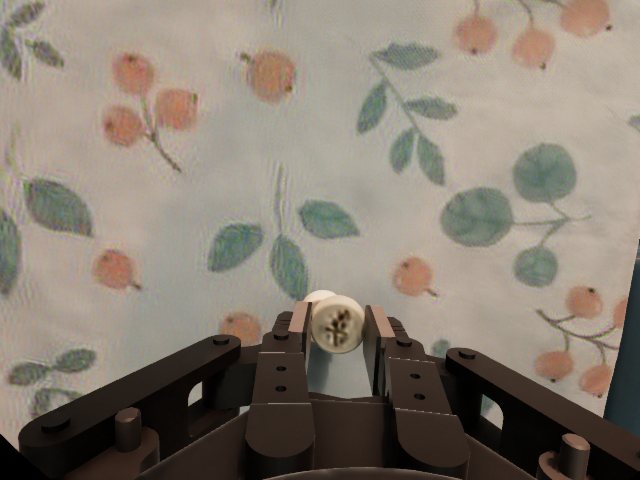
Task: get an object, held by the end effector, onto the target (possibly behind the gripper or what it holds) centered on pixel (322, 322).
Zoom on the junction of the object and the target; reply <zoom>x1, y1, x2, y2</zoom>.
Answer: <zoom>250, 250, 390, 390</zoom>
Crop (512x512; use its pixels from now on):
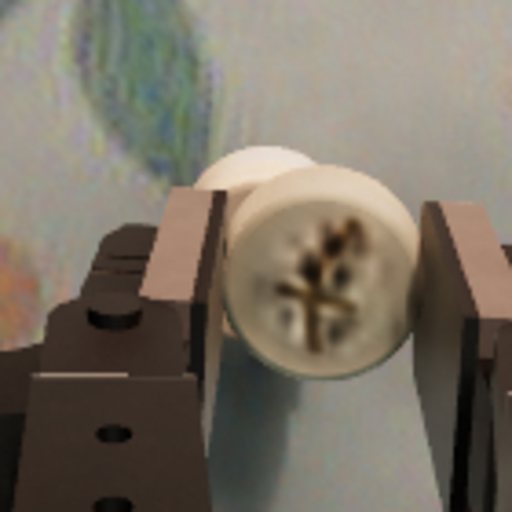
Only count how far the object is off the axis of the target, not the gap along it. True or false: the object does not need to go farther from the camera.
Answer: False
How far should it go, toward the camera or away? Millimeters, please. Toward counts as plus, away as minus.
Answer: -6.9 mm
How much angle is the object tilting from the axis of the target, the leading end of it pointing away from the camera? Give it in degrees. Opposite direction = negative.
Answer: -2.7
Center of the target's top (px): [264, 266]
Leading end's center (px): [321, 256]
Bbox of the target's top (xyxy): [175, 179, 353, 350]
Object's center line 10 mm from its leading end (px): [322, 288]
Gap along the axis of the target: 14.3 mm
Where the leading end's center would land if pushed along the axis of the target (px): [322, 220]
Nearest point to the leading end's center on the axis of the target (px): [259, 305]
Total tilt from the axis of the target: 2.9 deg
